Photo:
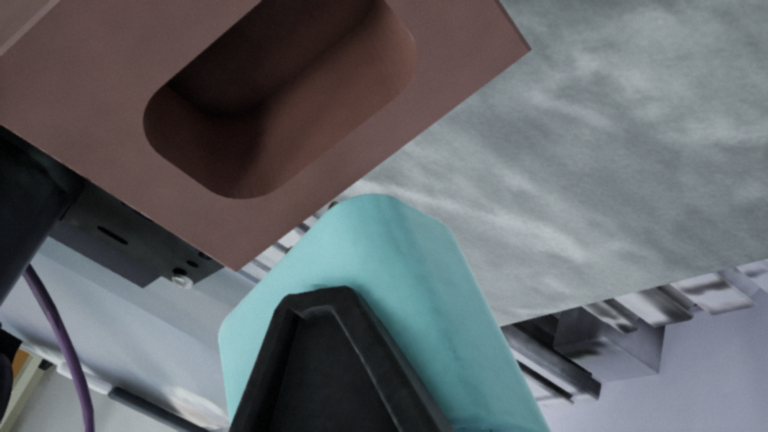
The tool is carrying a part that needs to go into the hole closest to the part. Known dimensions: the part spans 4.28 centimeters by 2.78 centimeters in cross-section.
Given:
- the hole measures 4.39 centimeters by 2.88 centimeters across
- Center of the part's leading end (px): (317, 228)
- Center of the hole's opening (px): (283, 93)
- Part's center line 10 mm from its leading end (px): (328, 266)
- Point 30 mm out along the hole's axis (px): (322, 215)
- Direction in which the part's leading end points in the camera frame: [-0.27, -0.65, 0.71]
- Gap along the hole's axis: 2.5 mm
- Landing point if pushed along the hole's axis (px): (314, 219)
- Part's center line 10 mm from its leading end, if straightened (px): (329, 266)
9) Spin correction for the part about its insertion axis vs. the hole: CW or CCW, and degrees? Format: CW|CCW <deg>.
CW 12
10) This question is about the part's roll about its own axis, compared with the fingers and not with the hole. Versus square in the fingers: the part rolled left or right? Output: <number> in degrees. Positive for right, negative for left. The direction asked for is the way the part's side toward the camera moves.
-11
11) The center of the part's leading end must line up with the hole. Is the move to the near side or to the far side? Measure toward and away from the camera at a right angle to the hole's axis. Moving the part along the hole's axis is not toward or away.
Near side
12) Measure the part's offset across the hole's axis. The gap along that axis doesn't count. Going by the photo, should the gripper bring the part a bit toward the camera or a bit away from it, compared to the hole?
A bit toward the camera, 29.1 mm.
